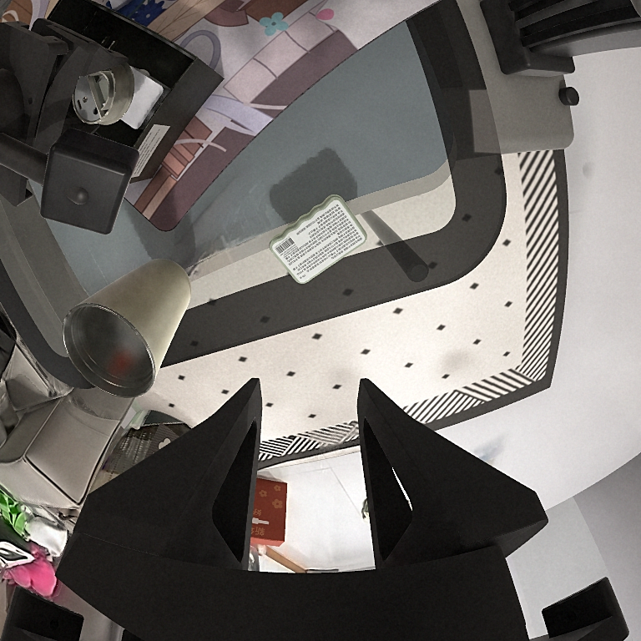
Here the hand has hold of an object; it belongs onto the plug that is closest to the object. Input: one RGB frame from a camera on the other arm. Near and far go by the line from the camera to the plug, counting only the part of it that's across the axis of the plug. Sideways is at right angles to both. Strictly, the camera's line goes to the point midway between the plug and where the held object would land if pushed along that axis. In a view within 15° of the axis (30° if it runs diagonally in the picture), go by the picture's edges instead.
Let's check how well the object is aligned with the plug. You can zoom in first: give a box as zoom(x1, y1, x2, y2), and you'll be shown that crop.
zoom(80, 60, 200, 180)
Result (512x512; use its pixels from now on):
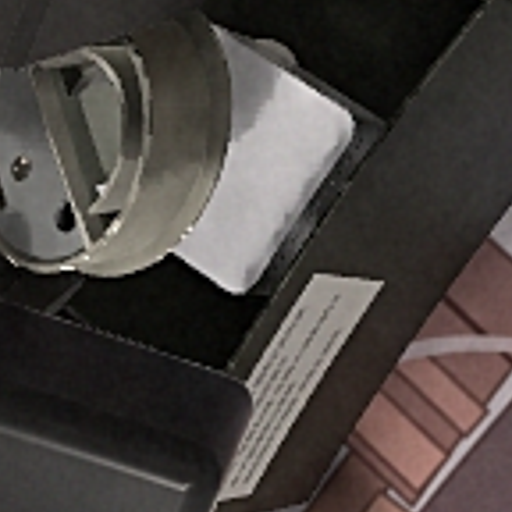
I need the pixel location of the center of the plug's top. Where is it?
[215, 154]
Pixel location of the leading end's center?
[122, 131]
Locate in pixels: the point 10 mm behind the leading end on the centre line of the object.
[85, 135]
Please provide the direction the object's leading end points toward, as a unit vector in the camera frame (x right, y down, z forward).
[0.14, -0.63, 0.77]
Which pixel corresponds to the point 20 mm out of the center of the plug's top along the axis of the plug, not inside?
[164, 143]
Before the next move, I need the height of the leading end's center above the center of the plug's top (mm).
32.7
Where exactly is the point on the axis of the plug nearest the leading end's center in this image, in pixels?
[129, 136]
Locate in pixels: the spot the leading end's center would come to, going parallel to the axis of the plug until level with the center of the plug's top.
[209, 149]
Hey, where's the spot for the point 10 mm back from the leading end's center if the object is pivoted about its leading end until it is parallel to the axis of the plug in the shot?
[92, 125]
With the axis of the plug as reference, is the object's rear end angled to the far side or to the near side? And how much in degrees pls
5° to the far side
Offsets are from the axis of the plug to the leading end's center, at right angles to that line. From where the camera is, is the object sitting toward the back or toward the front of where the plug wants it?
back
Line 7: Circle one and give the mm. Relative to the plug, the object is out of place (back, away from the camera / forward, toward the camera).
Back, away from the camera, 2.1 mm
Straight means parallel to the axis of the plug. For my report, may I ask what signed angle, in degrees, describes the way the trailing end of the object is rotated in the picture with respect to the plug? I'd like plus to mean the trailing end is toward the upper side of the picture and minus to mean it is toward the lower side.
-12°
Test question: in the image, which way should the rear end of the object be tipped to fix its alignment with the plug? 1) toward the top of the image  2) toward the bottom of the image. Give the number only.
1
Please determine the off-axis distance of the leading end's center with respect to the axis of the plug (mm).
2.2
